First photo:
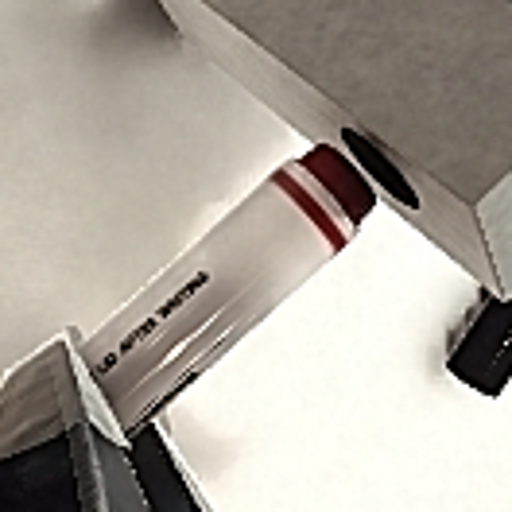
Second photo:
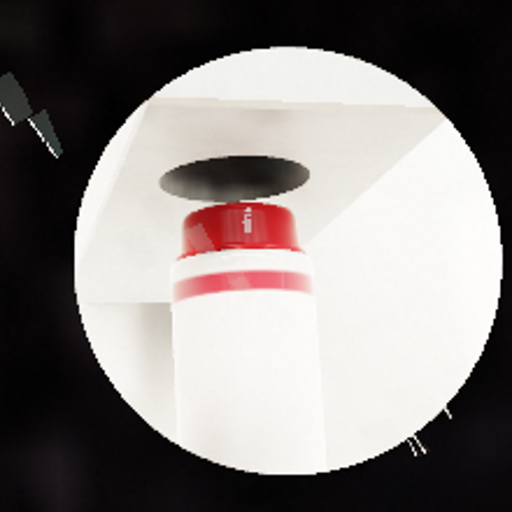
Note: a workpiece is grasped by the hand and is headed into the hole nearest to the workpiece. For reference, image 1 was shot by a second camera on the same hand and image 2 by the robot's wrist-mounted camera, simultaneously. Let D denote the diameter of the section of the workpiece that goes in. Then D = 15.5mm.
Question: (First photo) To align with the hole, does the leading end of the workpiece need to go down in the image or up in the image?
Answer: Down
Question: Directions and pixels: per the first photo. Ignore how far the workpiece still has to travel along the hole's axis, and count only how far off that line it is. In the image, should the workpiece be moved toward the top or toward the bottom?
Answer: Bottom
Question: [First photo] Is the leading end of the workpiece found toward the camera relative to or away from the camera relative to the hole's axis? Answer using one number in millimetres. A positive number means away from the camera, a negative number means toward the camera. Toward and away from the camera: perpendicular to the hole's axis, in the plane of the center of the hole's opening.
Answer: 2.6
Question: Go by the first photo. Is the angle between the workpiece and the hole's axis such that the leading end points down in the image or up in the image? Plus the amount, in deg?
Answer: 1° down
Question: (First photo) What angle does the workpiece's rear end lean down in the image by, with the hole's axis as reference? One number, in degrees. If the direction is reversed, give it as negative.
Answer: -1
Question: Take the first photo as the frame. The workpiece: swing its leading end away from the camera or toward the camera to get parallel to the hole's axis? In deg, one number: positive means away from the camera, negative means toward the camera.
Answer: 1
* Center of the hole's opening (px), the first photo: (379, 168)
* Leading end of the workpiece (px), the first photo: (351, 173)
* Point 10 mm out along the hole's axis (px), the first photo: (328, 215)
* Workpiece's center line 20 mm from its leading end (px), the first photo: (250, 263)
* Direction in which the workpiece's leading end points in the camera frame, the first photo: [0.75, -0.66, 0.04]
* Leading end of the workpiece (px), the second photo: (239, 214)
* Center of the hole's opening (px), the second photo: (235, 180)
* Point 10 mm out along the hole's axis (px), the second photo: (241, 271)
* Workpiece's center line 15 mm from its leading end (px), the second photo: (247, 350)
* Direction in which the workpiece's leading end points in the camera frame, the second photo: [-0.07, -0.98, 0.20]
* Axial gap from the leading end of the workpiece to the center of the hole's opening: 2.8 mm
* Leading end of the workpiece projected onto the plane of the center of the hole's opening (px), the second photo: (237, 189)
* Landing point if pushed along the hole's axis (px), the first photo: (365, 160)
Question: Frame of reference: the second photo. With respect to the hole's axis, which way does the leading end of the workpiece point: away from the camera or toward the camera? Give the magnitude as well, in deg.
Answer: 1° toward
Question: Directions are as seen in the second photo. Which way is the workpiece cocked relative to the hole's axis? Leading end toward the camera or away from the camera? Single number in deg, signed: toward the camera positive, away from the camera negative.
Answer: 1
